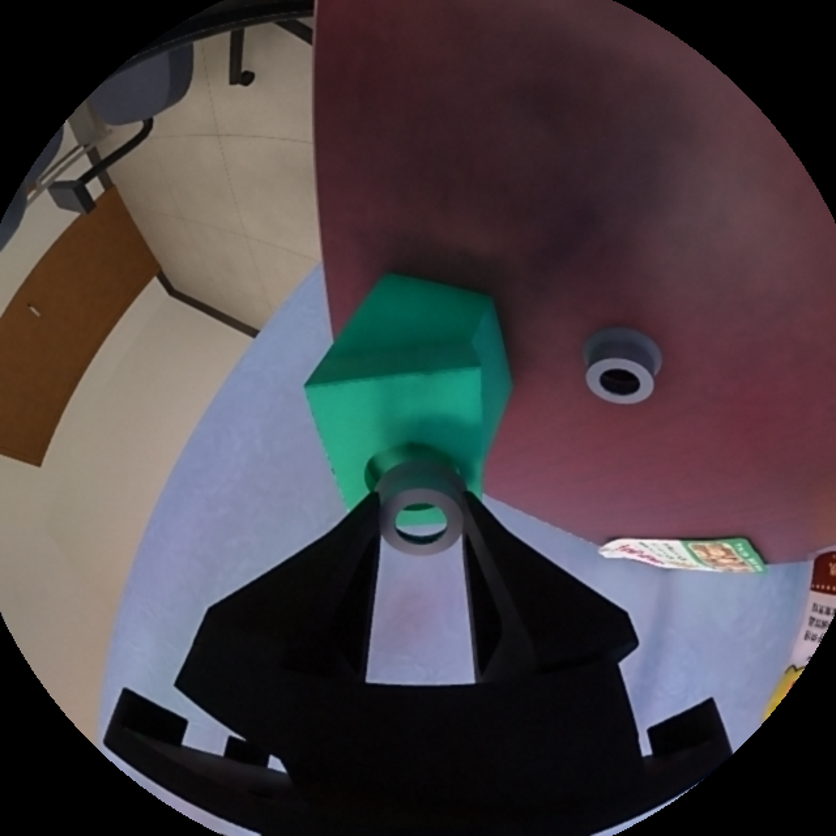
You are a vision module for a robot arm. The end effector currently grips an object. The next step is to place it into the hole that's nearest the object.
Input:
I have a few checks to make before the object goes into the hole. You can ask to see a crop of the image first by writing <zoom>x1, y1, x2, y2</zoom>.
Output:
<zoom>290, 350, 500, 560</zoom>
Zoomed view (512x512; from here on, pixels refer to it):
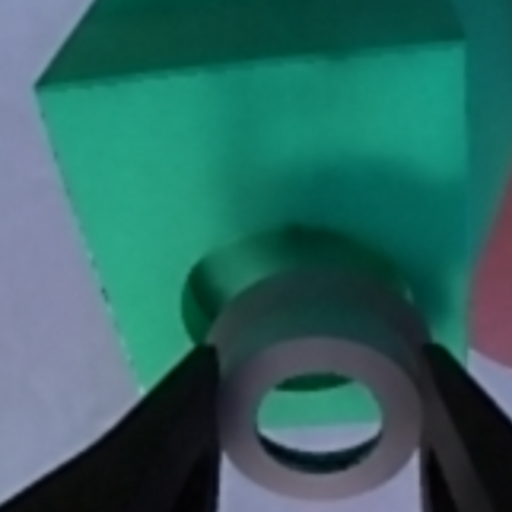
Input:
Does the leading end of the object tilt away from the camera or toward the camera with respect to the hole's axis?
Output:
away
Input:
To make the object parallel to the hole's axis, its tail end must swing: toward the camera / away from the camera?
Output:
away
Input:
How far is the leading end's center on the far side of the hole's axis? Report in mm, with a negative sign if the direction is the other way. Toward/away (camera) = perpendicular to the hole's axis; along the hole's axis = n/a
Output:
+4.6
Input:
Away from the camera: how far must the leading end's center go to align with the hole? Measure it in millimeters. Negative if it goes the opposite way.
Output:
-4.6
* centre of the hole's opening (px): (296, 316)
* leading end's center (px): (319, 370)
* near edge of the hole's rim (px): (297, 223)
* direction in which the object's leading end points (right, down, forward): [0.02, -0.31, 0.95]
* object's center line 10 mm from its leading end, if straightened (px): (319, 417)
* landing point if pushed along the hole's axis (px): (320, 336)
